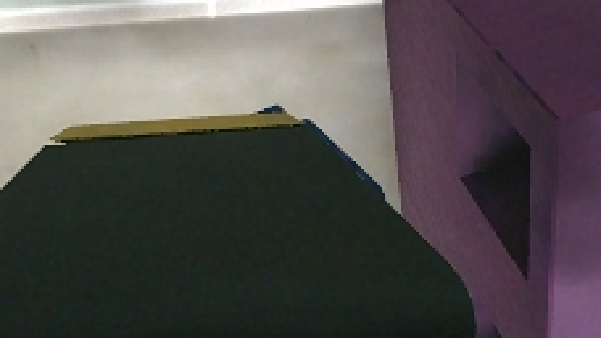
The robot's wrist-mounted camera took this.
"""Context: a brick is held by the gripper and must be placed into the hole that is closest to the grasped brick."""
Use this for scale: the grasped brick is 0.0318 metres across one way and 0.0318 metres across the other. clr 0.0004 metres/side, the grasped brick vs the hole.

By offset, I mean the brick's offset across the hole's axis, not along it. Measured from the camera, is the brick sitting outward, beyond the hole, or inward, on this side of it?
Outward

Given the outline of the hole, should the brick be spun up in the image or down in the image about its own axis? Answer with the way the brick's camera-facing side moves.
up

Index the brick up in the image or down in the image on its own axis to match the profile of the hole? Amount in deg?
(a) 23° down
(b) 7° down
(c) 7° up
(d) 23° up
c

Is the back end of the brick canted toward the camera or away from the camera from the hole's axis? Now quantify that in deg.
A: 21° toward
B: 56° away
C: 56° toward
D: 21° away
A

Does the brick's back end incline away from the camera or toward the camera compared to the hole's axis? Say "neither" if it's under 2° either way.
toward

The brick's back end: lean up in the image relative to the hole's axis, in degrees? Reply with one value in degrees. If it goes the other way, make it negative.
-9

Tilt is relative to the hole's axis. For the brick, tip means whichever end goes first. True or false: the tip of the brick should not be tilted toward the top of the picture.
True
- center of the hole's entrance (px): (490, 164)
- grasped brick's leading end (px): (338, 200)
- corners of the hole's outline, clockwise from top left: (455, 54), (530, 147), (528, 283), (459, 177)
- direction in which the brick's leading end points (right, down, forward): [0.86, -0.28, 0.42]

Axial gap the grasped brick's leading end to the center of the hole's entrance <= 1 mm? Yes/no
no
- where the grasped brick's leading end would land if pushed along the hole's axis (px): (482, 165)
